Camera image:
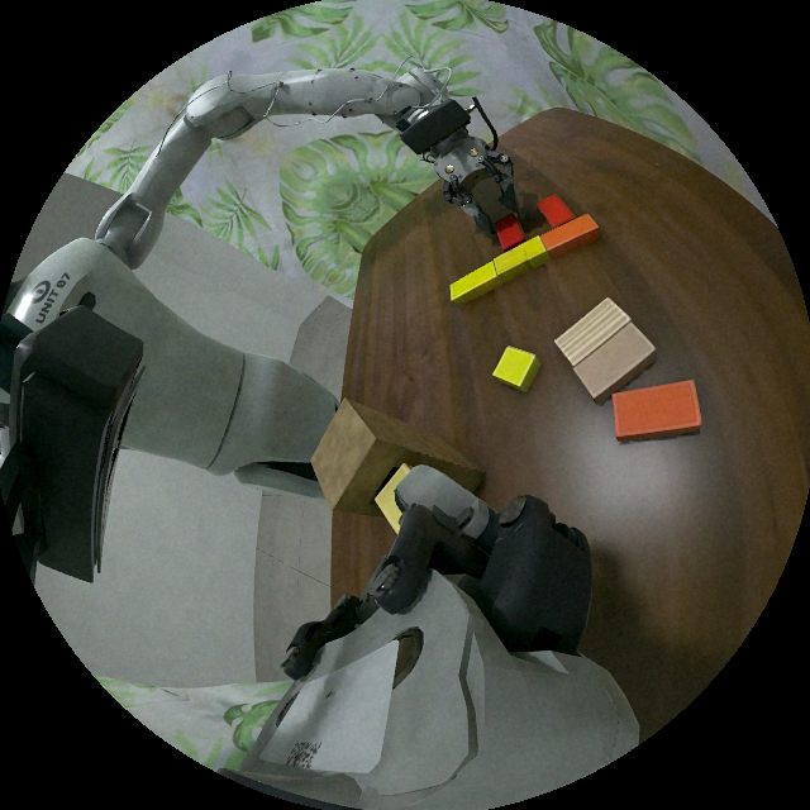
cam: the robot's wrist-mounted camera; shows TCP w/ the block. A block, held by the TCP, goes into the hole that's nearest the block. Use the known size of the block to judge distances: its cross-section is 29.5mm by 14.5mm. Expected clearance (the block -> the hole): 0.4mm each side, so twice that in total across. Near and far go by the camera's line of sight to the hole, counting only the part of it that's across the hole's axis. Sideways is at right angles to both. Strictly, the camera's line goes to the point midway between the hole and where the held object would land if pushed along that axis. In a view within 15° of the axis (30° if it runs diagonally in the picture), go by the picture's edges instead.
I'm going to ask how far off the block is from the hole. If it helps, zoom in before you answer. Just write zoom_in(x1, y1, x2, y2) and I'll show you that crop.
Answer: zoom_in(340, 410, 470, 540)
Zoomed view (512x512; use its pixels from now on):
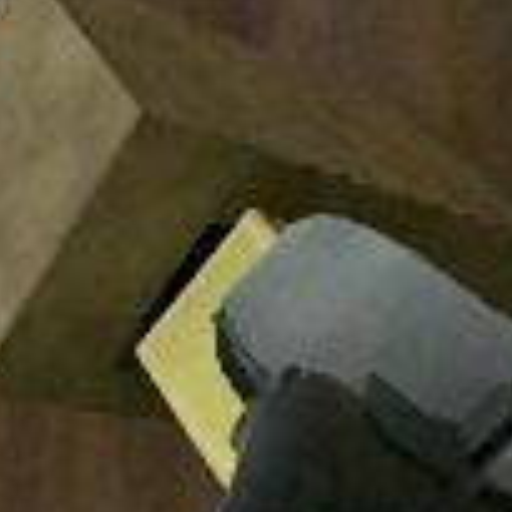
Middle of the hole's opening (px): (194, 304)
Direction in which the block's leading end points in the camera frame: [-0.47, -0.40, 0.78]
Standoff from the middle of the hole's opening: 3 mm
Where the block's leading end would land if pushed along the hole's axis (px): (212, 280)
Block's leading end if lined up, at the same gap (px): (203, 316)
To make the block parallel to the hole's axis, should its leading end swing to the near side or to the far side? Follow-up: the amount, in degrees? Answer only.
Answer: Near side, 2°
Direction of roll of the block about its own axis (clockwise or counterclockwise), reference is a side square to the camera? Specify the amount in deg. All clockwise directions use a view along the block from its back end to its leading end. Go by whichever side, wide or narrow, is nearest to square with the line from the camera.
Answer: Counterclockwise, 21°
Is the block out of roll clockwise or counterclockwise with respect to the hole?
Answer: Clockwise
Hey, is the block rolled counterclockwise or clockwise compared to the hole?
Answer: Clockwise
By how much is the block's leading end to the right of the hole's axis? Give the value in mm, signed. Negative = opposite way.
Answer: 5
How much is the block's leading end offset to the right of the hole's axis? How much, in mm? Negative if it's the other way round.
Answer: 5
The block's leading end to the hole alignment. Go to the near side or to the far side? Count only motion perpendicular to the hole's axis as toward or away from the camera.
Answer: Far side
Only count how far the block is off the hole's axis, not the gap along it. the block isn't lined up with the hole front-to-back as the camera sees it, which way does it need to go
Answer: back, away from the camera
